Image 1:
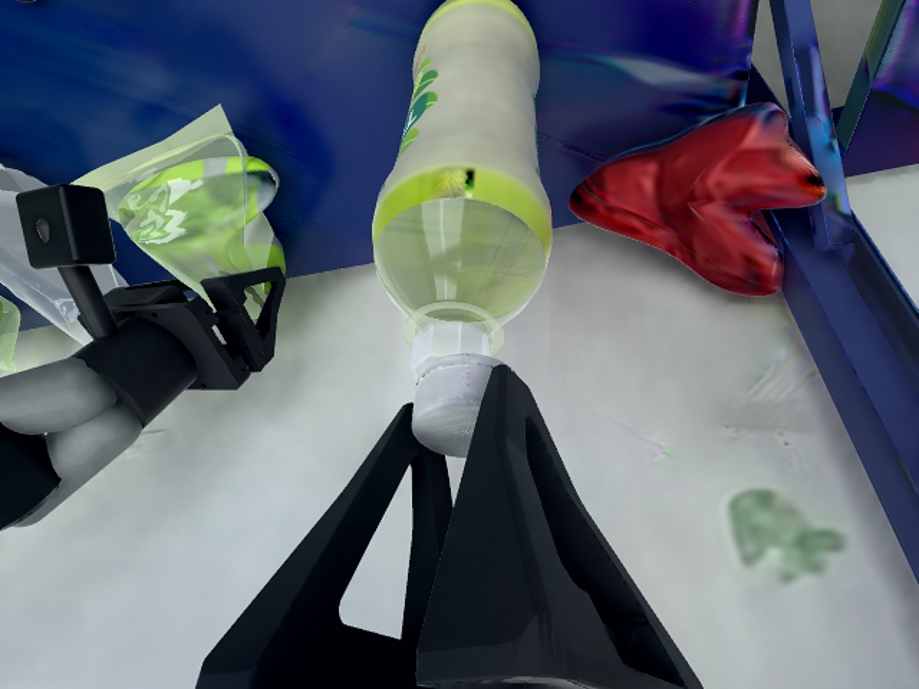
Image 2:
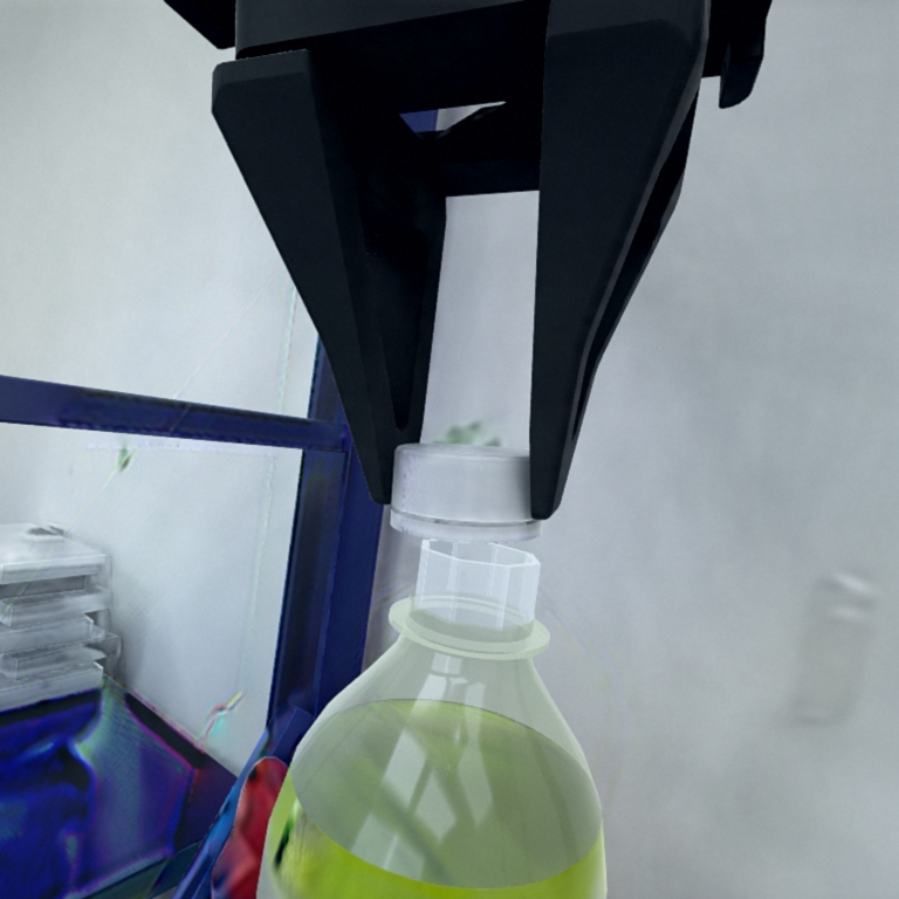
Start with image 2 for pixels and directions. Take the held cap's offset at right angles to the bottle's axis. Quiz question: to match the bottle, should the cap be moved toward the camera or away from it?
Toward it

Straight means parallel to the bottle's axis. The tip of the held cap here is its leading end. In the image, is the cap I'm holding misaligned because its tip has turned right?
Yes

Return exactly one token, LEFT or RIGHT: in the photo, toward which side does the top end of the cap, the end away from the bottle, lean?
LEFT

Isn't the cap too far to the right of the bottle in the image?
No

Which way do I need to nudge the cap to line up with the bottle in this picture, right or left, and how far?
Right, 3 mm

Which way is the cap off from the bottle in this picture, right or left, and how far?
Left, 3 mm

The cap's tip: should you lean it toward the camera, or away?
toward
